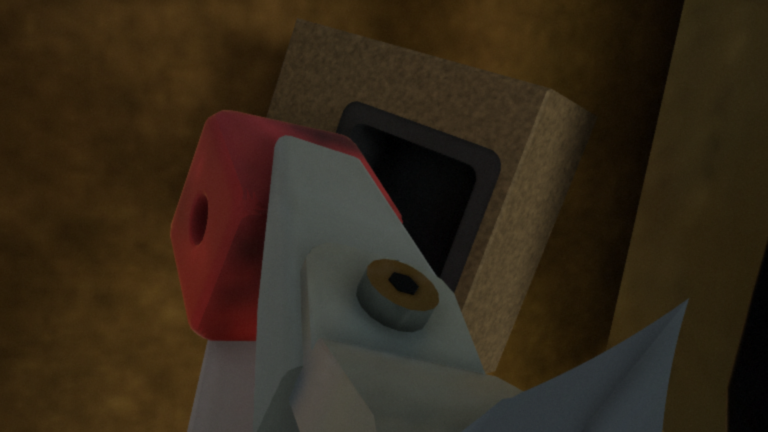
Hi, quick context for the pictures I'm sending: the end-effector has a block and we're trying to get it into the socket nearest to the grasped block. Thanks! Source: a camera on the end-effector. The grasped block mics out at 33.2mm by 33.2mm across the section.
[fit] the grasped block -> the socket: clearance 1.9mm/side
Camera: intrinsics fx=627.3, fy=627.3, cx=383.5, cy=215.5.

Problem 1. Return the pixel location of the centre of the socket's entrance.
(386, 218)
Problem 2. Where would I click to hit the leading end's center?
(350, 237)
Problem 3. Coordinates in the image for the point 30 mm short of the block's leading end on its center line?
(214, 221)
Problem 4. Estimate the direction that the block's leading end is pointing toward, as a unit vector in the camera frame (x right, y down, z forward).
[0.83, 0.12, 0.54]
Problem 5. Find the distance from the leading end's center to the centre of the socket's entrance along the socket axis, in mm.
11.7 mm
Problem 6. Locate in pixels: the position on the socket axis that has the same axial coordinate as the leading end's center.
(354, 215)
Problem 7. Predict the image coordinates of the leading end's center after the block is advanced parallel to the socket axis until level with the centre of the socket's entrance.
(382, 239)
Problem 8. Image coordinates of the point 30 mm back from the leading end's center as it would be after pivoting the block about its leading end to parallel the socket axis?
(244, 231)
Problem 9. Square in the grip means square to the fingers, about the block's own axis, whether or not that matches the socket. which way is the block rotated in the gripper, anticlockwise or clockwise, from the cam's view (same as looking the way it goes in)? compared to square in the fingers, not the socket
clockwise
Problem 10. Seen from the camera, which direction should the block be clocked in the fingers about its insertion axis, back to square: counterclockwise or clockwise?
counterclockwise
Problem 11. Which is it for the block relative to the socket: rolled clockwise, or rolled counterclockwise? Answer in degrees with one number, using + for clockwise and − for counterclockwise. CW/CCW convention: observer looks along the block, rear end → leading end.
19
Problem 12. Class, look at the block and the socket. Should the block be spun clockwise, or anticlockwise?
anticlockwise
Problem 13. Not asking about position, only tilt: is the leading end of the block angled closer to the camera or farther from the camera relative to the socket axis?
Closer
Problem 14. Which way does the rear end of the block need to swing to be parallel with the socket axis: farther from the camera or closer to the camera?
Closer
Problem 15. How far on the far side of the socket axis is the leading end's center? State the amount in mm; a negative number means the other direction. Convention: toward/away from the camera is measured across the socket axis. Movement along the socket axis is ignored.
0.5
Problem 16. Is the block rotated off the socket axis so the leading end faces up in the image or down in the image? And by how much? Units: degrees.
Down, 2°
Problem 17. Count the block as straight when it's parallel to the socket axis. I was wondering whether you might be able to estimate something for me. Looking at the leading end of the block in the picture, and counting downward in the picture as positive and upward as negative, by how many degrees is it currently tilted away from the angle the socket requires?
+2°
